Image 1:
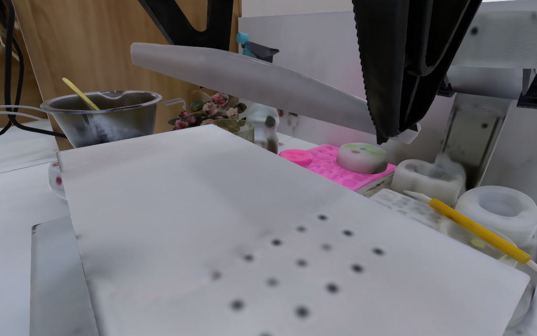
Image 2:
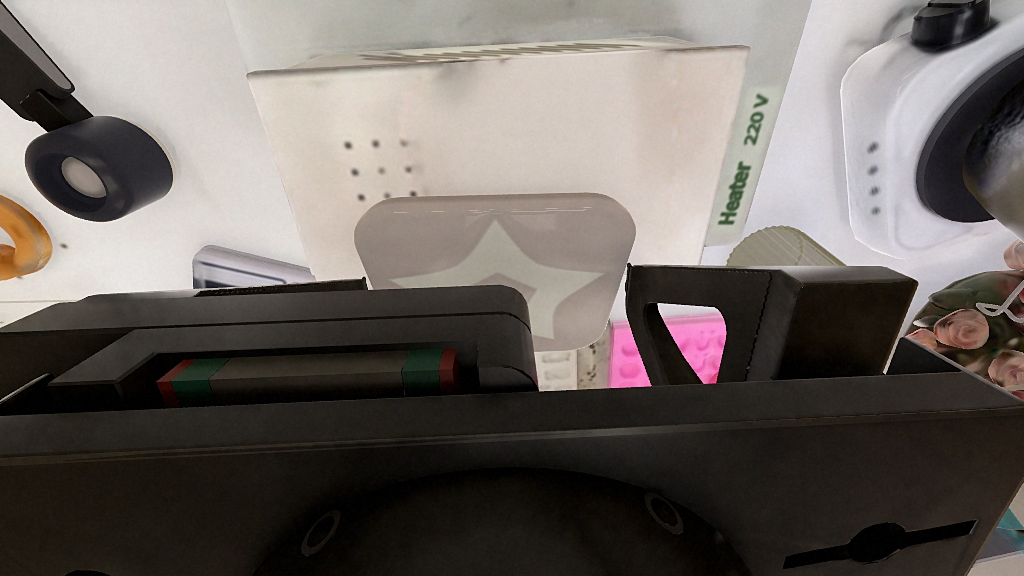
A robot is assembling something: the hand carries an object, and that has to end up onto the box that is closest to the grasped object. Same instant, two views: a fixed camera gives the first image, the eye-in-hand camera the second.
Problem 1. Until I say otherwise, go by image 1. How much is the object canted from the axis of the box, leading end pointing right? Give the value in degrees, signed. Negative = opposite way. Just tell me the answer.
-16
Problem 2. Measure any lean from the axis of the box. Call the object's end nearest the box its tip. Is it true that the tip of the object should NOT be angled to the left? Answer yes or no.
yes
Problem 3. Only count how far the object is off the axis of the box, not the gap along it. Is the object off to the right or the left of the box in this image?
The right
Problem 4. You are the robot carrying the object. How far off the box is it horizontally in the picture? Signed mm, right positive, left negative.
+20 mm
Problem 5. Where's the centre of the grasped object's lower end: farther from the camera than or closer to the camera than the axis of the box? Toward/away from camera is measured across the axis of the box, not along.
farther
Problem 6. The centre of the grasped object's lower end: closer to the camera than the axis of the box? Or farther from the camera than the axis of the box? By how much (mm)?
7 mm farther
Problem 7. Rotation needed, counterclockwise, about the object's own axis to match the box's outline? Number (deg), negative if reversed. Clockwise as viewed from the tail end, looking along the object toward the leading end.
2
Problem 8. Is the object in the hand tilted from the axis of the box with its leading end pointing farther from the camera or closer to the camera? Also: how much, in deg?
9 deg closer
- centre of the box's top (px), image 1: [213, 192]
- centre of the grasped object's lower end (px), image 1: [268, 103]
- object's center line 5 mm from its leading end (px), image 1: [272, 88]
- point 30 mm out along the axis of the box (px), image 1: [206, 106]
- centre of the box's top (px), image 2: [505, 187]
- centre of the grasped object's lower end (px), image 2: [497, 281]
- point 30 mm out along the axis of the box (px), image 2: [508, 224]
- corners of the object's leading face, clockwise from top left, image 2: [347, 196], [639, 189], [595, 335], [404, 341]
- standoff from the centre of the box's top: 29 mm
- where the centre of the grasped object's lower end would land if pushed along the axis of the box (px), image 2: [496, 238]
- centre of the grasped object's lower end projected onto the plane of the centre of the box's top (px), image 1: [267, 180]
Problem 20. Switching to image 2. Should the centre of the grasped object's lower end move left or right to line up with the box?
right
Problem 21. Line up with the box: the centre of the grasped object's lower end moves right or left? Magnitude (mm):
4 mm right
